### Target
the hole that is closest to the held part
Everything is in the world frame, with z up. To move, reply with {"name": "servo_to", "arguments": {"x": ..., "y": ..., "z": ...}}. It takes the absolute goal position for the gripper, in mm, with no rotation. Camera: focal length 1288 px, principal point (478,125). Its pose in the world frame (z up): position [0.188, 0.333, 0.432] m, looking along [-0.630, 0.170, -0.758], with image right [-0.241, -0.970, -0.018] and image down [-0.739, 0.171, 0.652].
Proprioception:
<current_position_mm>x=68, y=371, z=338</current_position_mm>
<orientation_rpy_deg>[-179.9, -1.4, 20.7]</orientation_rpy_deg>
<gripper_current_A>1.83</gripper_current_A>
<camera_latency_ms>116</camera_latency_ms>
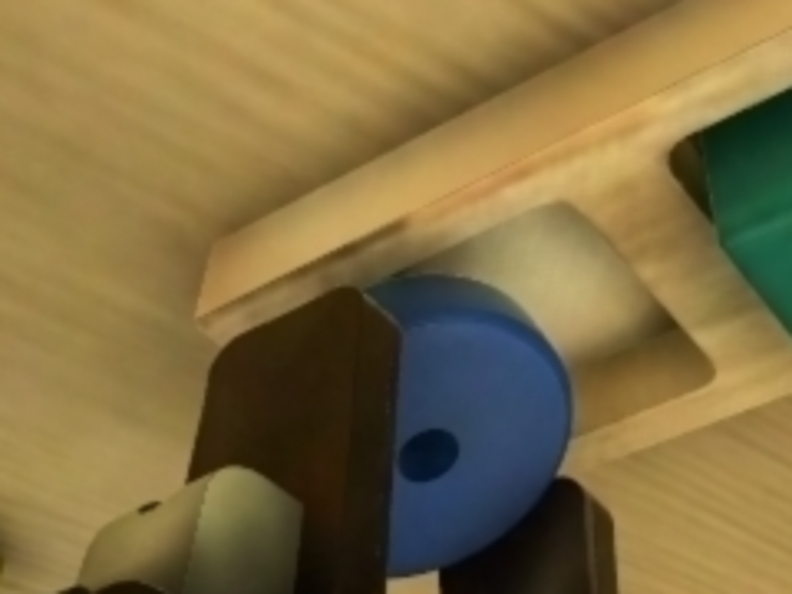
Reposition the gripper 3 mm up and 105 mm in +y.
{"name": "servo_to", "arguments": {"x": 68, "y": 476, "z": 341}}
